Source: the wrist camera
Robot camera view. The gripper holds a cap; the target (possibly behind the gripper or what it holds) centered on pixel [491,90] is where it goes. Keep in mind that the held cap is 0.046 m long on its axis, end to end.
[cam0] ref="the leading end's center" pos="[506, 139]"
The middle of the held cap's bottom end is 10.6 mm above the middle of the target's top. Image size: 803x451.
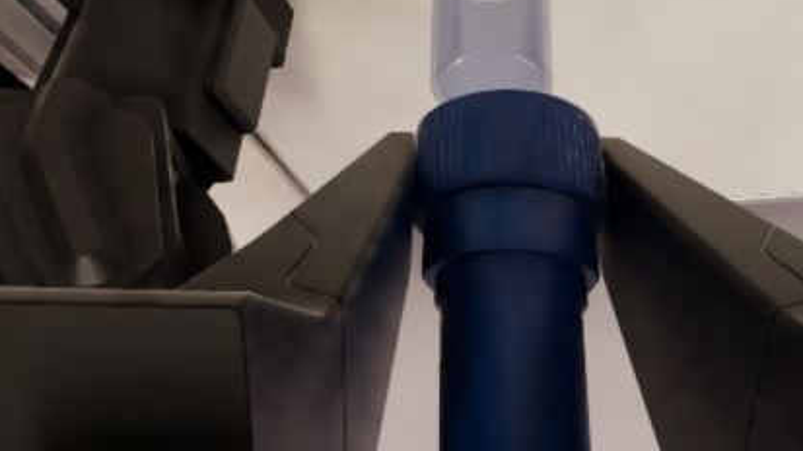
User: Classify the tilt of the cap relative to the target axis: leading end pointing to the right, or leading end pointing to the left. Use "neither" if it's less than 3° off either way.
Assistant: neither

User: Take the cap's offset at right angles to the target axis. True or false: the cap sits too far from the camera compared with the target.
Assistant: False

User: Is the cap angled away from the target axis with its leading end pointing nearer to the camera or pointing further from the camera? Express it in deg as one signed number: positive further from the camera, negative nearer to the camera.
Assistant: 1

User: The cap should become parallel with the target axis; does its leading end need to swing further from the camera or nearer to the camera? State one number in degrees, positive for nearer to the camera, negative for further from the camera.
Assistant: 1

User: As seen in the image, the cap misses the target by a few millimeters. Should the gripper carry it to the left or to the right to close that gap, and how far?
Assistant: To the left, 2.3 mm

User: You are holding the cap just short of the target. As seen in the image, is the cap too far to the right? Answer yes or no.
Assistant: Yes

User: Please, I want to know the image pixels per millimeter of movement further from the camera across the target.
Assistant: 3.4

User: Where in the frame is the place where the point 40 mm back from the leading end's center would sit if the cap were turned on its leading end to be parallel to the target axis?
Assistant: [512, 435]

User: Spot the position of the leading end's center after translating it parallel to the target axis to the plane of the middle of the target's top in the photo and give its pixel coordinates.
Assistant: [504, 82]

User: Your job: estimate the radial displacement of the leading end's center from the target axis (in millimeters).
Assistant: 3.3 mm
